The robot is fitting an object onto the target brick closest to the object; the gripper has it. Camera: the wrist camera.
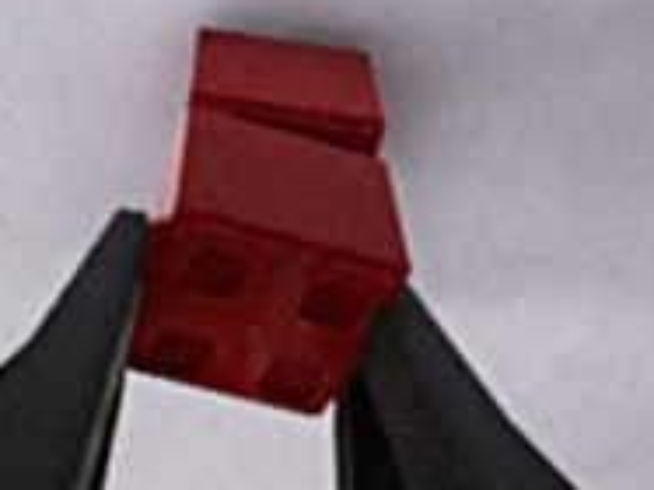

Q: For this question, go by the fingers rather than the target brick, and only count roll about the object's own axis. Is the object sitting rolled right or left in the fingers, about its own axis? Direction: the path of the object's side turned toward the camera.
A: right
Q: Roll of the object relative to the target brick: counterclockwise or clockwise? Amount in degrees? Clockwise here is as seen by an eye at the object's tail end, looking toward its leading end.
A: clockwise, 9°
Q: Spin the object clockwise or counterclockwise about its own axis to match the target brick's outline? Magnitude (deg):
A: counterclockwise, 9°
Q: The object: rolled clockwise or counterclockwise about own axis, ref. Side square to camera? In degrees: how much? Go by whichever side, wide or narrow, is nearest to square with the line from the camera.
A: clockwise, 19°
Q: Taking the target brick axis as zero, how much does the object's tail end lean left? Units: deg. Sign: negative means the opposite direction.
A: 0
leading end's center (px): (255, 207)
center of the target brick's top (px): (271, 191)
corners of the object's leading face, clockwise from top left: (189, 102), (389, 161), (314, 298), (134, 249)
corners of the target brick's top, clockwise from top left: (194, 105), (380, 134), (339, 269), (171, 243)
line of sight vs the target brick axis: 43°
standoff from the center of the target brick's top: 3.4 mm
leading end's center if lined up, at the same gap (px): (271, 207)
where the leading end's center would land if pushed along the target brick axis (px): (255, 191)
